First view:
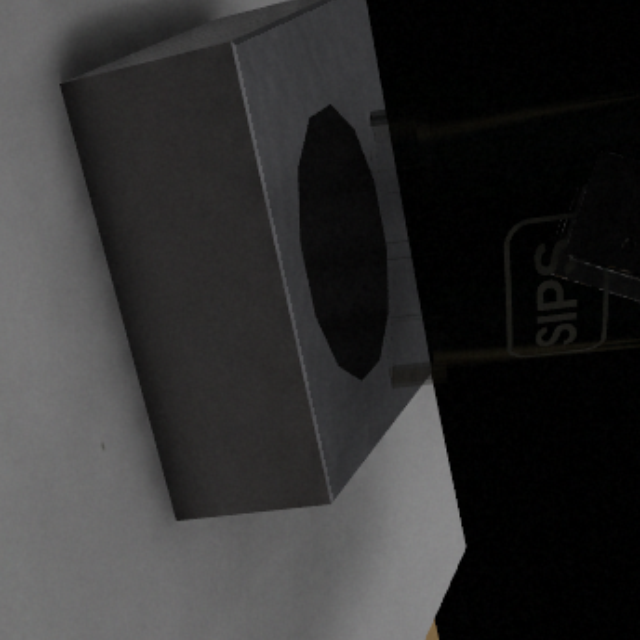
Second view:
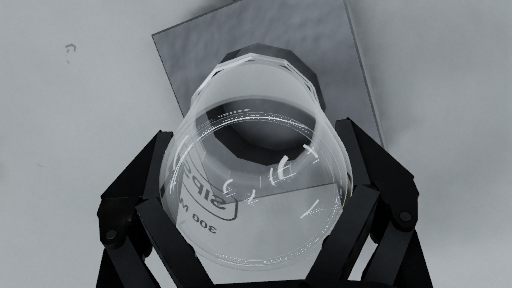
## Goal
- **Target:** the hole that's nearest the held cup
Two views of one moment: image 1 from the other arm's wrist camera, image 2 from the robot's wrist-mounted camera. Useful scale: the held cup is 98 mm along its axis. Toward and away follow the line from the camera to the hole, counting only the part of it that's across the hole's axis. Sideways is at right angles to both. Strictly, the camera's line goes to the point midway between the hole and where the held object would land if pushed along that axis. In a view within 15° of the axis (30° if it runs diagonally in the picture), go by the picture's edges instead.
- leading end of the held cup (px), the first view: (381, 253)
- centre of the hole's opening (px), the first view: (346, 245)
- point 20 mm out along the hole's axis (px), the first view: (411, 233)
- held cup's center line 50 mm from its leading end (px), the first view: (556, 230)
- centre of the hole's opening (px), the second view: (262, 107)
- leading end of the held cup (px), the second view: (255, 118)
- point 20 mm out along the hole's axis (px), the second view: (253, 116)
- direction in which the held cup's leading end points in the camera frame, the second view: [0.00, -0.35, 0.94]
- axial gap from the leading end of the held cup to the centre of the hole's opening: 11 mm
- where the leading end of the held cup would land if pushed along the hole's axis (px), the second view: (260, 113)
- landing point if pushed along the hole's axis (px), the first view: (346, 259)
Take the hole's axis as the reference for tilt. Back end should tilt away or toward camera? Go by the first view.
toward
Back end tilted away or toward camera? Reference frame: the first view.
away
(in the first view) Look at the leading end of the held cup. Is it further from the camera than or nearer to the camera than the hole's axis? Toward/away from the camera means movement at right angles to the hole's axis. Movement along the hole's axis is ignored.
nearer
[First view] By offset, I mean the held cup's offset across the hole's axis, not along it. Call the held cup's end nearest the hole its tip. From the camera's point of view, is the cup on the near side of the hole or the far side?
The near side.
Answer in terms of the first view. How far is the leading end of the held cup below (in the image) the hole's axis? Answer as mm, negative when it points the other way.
4
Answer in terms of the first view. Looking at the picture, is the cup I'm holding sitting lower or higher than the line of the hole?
lower
